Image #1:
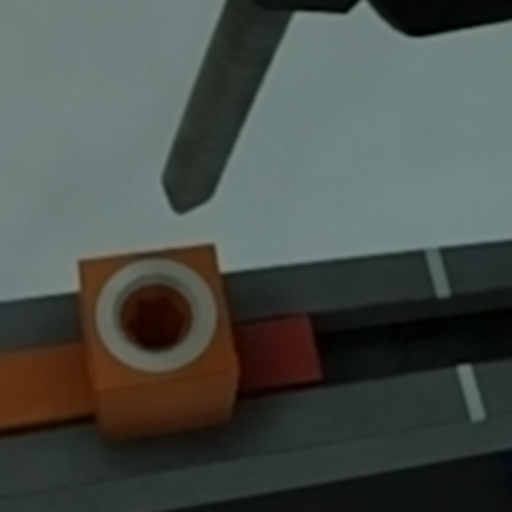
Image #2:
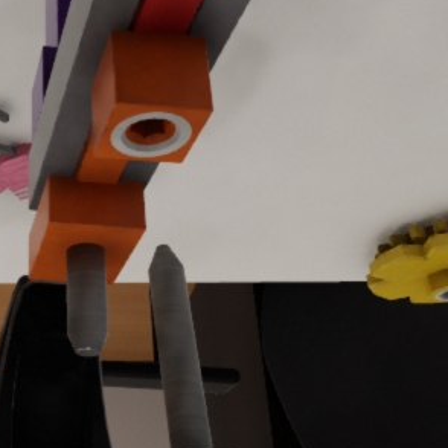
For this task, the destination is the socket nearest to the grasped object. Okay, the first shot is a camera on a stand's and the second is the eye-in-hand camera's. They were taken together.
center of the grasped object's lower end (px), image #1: (179, 207)
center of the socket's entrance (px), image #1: (156, 313)
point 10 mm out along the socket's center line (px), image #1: (158, 275)
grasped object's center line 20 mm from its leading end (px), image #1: (223, 93)
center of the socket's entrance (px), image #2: (150, 135)
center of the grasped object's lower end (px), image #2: (162, 246)
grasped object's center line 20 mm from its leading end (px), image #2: (177, 348)
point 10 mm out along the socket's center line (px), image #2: (153, 180)
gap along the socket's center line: 24.6 mm
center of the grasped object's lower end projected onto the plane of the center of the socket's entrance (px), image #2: (153, 129)
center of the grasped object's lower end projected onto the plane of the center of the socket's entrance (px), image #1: (171, 312)

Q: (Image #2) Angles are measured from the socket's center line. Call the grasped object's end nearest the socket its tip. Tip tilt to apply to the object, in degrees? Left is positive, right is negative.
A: -3.0°

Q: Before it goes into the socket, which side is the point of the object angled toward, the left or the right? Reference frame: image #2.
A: It's angled toward the left.

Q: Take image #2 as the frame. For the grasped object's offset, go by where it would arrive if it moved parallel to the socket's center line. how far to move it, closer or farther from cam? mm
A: farther, 1.8 mm

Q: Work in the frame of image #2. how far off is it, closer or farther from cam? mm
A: closer, 1.8 mm

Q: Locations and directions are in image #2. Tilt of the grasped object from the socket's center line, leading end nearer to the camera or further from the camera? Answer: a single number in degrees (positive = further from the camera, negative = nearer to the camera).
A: 8.3

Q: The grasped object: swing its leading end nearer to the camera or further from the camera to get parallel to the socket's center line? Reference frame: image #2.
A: nearer

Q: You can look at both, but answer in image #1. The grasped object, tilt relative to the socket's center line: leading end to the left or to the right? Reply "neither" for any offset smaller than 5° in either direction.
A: left

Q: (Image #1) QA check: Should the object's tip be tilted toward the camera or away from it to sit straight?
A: The tip should be tilted 1.5° away from the camera.
